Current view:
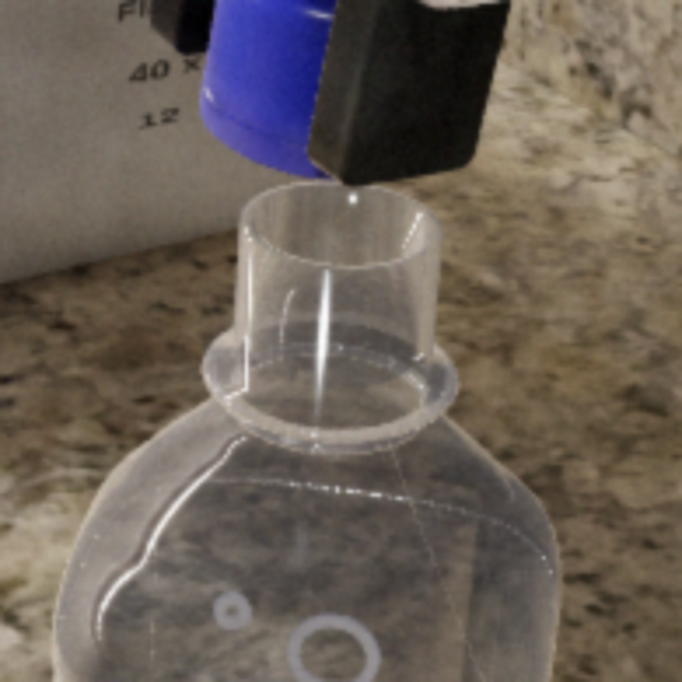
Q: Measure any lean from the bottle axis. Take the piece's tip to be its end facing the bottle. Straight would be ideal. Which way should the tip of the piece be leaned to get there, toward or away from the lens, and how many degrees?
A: Toward the lens, 3°
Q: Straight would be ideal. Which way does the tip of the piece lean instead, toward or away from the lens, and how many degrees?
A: Away from the lens, 3°
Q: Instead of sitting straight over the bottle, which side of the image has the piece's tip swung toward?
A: Left
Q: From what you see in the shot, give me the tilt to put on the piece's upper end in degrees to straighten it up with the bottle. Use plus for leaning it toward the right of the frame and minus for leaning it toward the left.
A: -5°
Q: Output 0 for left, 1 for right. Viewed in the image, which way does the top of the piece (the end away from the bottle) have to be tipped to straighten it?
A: 0
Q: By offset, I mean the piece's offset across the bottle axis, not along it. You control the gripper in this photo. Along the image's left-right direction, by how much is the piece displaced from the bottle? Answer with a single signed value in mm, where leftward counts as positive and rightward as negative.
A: +3.7 mm
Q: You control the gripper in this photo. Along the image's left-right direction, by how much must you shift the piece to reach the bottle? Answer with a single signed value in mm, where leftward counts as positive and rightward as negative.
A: -3.7 mm
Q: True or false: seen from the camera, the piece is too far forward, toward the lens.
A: False
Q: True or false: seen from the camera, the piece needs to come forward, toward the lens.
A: True
